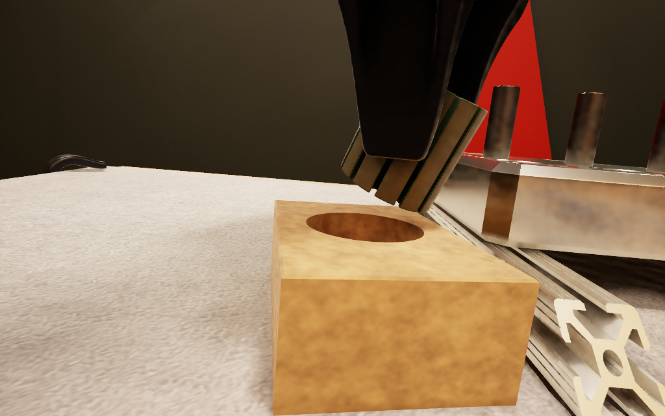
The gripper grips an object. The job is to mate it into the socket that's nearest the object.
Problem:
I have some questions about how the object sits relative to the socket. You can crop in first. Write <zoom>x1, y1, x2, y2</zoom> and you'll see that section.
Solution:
<zoom>230, 80, 480, 330</zoom>
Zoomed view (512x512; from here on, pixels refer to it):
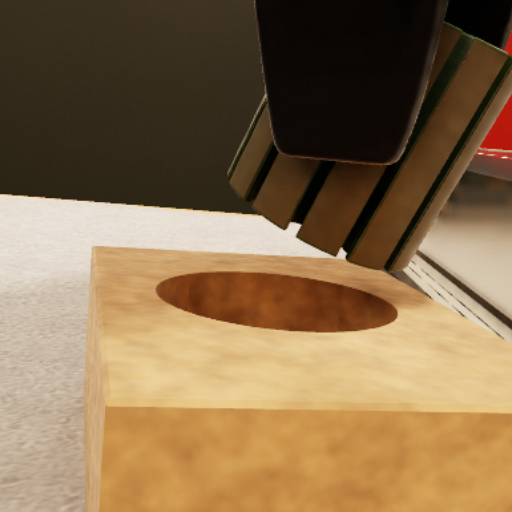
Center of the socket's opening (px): (275, 297)
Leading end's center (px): (317, 217)
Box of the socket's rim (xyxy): [156, 271, 398, 332]
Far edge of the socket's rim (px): (280, 274)
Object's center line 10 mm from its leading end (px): (341, 173)
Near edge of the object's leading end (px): (309, 246)
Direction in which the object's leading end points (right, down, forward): [-0.41, 0.84, 0.36]
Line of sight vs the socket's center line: 77°
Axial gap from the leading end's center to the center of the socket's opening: 14.0 mm
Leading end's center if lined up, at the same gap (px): (283, 223)
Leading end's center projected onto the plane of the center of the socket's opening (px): (309, 285)

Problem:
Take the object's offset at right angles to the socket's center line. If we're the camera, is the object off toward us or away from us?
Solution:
away from us

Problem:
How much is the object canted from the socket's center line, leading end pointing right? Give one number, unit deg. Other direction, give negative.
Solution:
-21

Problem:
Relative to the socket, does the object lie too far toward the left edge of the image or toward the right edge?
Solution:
It lies too far toward the right edge.

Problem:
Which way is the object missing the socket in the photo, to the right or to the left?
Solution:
It's missing it to the right.

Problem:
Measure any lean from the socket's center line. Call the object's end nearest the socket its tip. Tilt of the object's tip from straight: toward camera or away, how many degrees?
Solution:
Away, 9°
